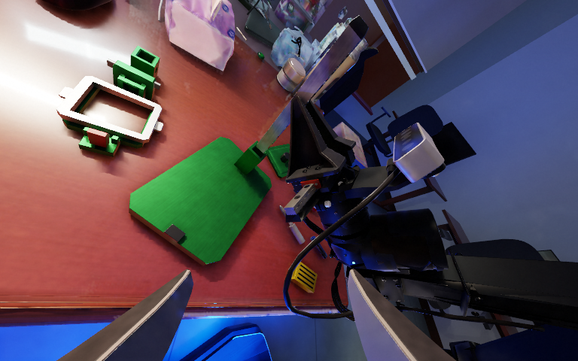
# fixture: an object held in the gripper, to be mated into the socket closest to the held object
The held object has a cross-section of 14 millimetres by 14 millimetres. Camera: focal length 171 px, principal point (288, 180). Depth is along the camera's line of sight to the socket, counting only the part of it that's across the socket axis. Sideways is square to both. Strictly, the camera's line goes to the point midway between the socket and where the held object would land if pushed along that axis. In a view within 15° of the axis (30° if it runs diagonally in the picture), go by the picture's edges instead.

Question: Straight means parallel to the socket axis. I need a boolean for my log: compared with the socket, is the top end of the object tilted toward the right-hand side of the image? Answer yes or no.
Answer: no
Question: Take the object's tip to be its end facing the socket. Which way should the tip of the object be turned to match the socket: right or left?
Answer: Left
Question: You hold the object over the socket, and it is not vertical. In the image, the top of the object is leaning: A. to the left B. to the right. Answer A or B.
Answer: A
